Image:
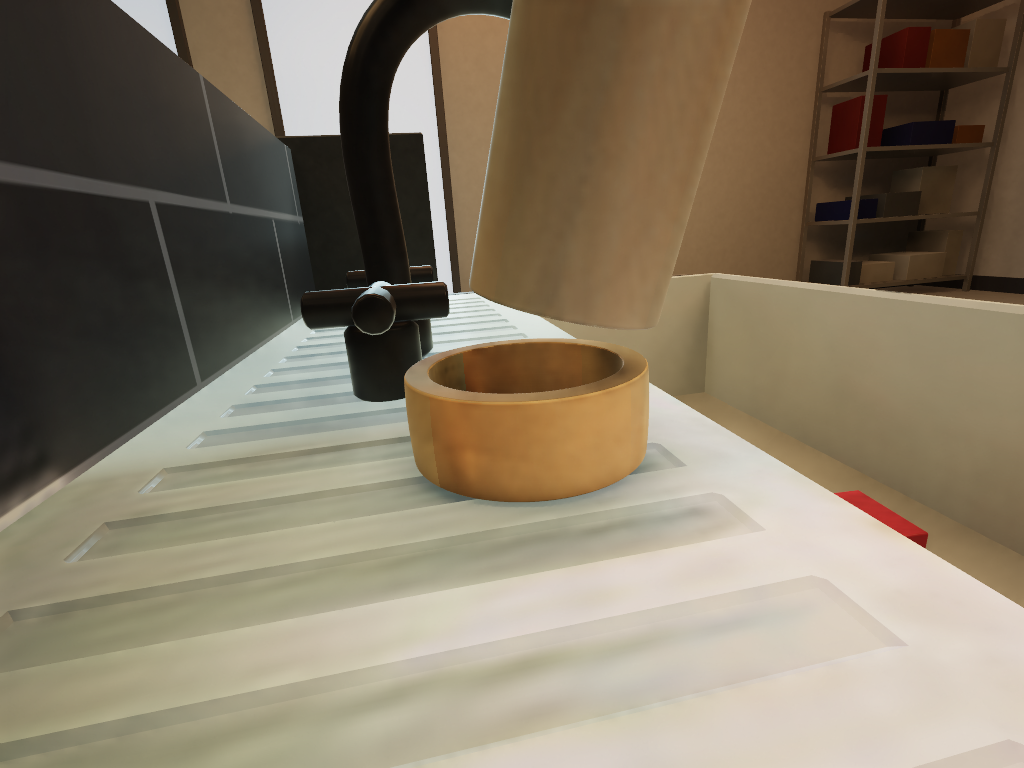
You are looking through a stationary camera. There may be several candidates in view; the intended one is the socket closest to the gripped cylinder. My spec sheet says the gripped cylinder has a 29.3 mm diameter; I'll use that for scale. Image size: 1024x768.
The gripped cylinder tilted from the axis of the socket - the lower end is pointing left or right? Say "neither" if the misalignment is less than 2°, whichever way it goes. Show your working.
Lower end at (562, 304)
30 mm back along its center line: (610, 86)
If it were straight, that would be at (554, 84)
The difference has a component of 54.9 px right
At about 7.43 px/mm, that's 54.9 / 7.43 = 7.4 mm
Its back end leans asin(7.4 / 30) = 14° that way, so its lower end points left
Answer: left
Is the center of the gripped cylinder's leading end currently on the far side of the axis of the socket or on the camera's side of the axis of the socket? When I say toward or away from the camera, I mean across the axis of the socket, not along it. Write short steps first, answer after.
Lower end at (562, 304), socket at (524, 362)
Gap along the axis ≈ 10.2 mm
Pushed straight in, it lands at (564, 367)
Its miss has a component of 6.6 px towards the camera
Scale that way ≈ 1.56 px/mm
Offset = 6.6 / 1.56 = 4.2 mm
Answer: camera's side
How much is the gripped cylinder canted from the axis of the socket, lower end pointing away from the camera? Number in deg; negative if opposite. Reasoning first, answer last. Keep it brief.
If it were straight, the gripped cylinder would be seen about 82° from end-on
It's seen about 81° from end-on
Its back end leans 82 - 81 = 1° towards the camera, so its lower end points away from the camera
Answer: 1
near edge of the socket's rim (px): (521, 392)
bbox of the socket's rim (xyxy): [428, 341, 622, 392]
